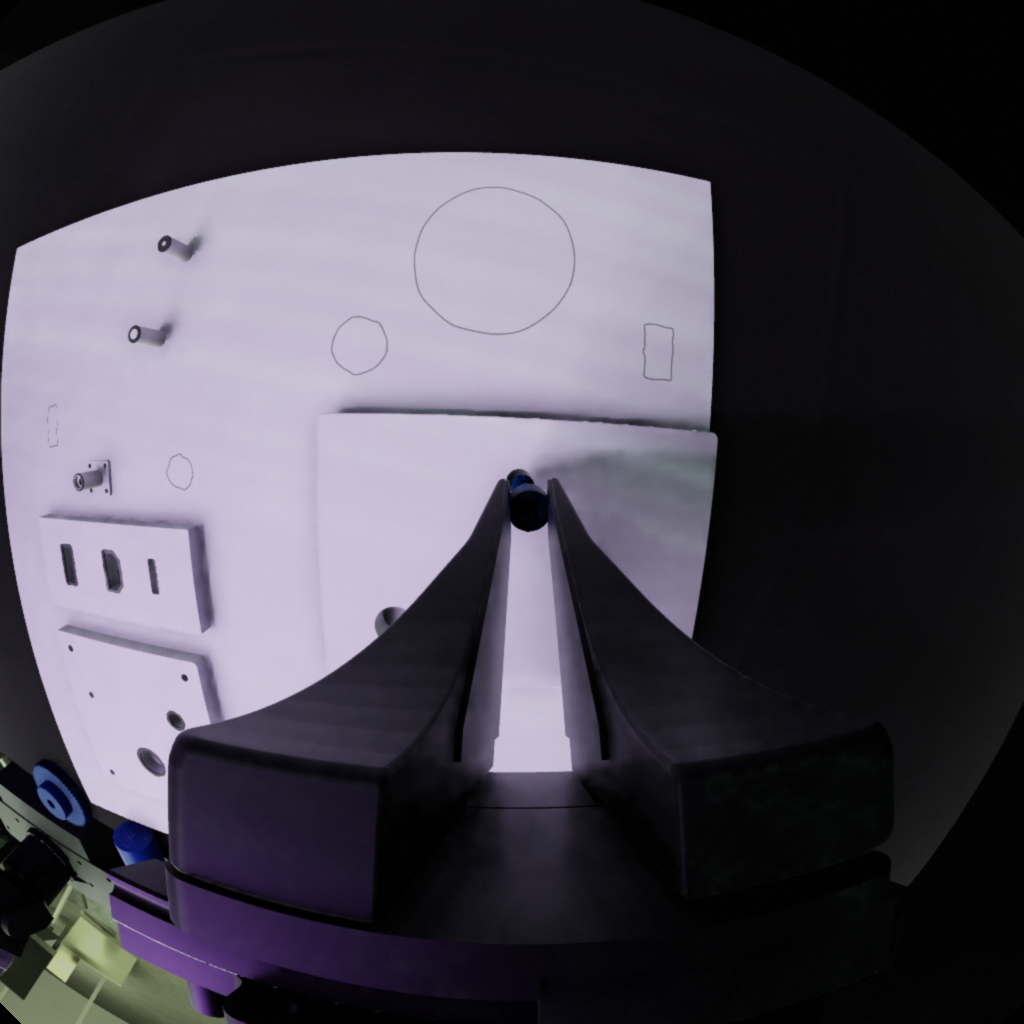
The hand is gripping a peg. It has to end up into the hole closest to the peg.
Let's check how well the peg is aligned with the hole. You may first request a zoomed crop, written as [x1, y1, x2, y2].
[470, 430, 570, 530]
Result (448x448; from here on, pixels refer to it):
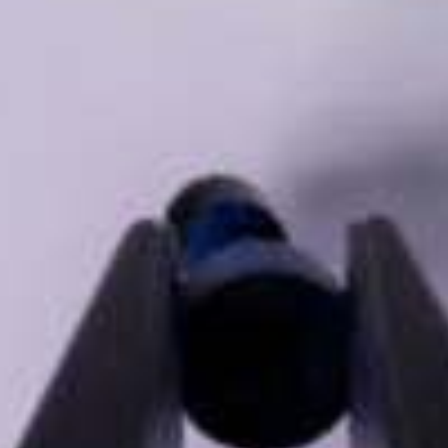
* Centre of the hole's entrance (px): (220, 230)
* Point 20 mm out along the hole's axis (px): (231, 265)
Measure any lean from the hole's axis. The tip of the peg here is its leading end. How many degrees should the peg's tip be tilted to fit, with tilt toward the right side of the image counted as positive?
2°
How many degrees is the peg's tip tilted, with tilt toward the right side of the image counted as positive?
-2°
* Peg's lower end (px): (235, 249)
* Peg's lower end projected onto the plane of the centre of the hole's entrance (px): (228, 232)
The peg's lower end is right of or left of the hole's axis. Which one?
Right
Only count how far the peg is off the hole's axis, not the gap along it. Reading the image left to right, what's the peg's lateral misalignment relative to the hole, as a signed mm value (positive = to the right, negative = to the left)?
+0.7 mm
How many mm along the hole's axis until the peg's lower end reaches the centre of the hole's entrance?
Unclear from nearly end-on: about 0 to 15 mm. A look from the side would settle it.
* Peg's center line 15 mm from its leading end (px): (251, 306)
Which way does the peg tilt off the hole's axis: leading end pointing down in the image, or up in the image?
Up
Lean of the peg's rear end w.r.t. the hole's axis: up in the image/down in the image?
Down
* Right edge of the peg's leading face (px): (288, 248)
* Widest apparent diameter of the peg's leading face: 106 px
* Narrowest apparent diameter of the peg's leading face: 101 px
